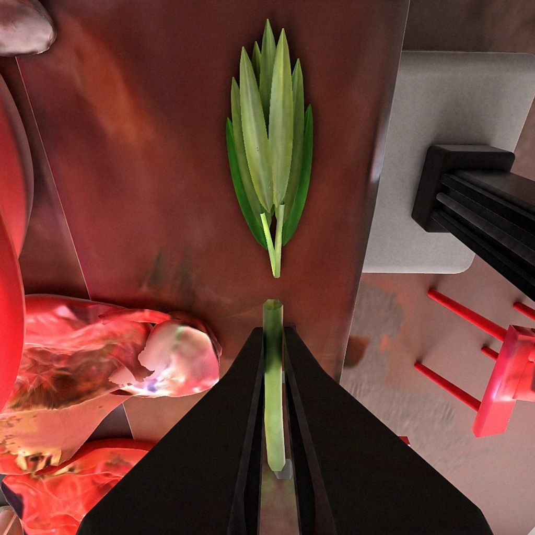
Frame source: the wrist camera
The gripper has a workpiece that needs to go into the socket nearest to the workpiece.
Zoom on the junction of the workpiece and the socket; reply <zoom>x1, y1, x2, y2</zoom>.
<zoom>230, 390, 330, 490</zoom>
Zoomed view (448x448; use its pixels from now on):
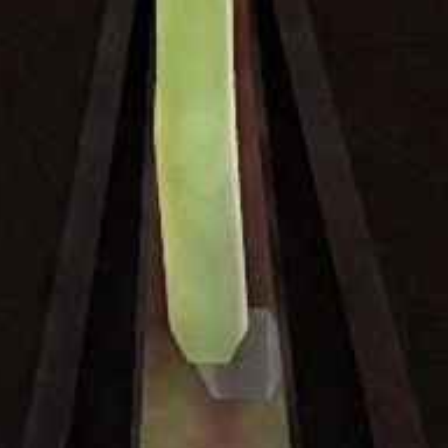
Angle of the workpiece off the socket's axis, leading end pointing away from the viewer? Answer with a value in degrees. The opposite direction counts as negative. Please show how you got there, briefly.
If it were straight, the workpiece would be seen about 29° from end-on
It's seen about 28° from end-on
Its rear end leans 29 - 28 = 1° toward the viewer, so its leading end points away from the viewer
Answer: 1
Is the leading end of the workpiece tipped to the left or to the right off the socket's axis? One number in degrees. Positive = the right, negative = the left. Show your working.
Leading end at [208, 327]
30 mm back along its center line: [204, 146]
If it were straight, that would be at [201, 142]
The difference has a component of 2.5 px to the right
At about 10.92 px/mm, that's 2.5 / 10.92 = 0.2 mm
Its rear end leans asin(0.2 / 30) = 0° that way
Answer: 0
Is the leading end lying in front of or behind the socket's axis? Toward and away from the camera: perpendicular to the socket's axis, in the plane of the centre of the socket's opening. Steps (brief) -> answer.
Leading end at [208, 327], socket at [241, 352]
Gap along the axis ≈ 7.6 mm
Pushed straight in, it lands at [210, 368]
Its miss has a component of 16.1 px toward the viewer
Scale that way ≈ 9.91 px/mm
Offset = 16.1 / 9.91 = 1.6 mm
Answer: In front
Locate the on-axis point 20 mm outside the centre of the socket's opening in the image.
[239, 239]
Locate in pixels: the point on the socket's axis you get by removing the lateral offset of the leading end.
[240, 310]
